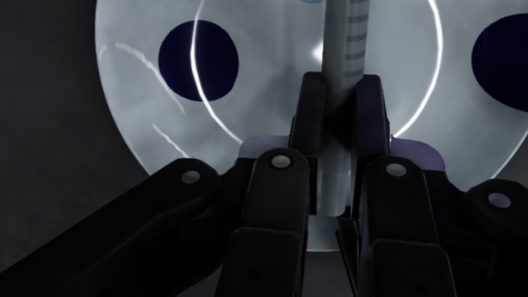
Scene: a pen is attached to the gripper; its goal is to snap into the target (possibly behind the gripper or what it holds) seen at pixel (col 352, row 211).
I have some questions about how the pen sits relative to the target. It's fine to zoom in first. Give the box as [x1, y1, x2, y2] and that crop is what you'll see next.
[260, 130, 410, 280]
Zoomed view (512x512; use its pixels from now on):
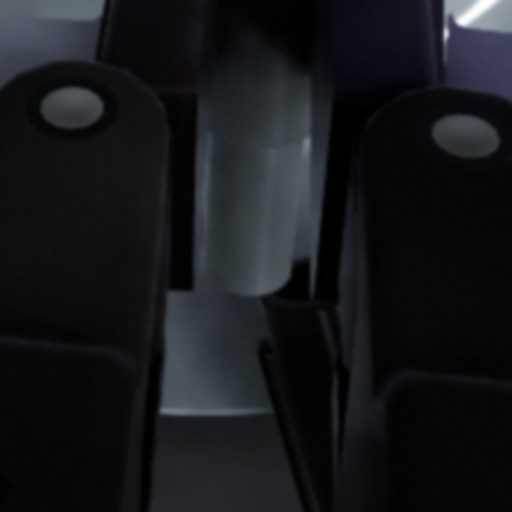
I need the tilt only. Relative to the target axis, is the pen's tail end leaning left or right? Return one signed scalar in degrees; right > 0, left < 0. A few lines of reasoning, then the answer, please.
Leading end at (246, 267)
20 mm back along its center line: (259, 95)
If it were straight, that would be at (194, 79)
The difference has a component of 58.6 px right
At about 10.87 px/mm, that's 58.6 / 10.87 = 5.4 mm
Its tail end leans asin(5.4 / 20) = 16° that way, so its leading end points left
=> 16
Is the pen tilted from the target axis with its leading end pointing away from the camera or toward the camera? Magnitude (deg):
Away, 15°
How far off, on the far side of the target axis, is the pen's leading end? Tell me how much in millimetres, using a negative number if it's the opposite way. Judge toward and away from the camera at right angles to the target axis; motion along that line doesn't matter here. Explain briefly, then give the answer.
Leading end at (246, 267), target at (315, 279)
Gap along the axis ≈ 5.5 mm
Pushed straight in, it lands at (260, 317)
Its miss has a component of 23.5 px toward the camera
Scale that way ≈ 4.47 px/mm
Offset = 23.5 / 4.47 = 5.3 mm
=> -5.3
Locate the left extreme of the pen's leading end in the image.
(202, 268)
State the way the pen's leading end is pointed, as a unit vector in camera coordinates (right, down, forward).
[0.02, 0.85, 0.52]
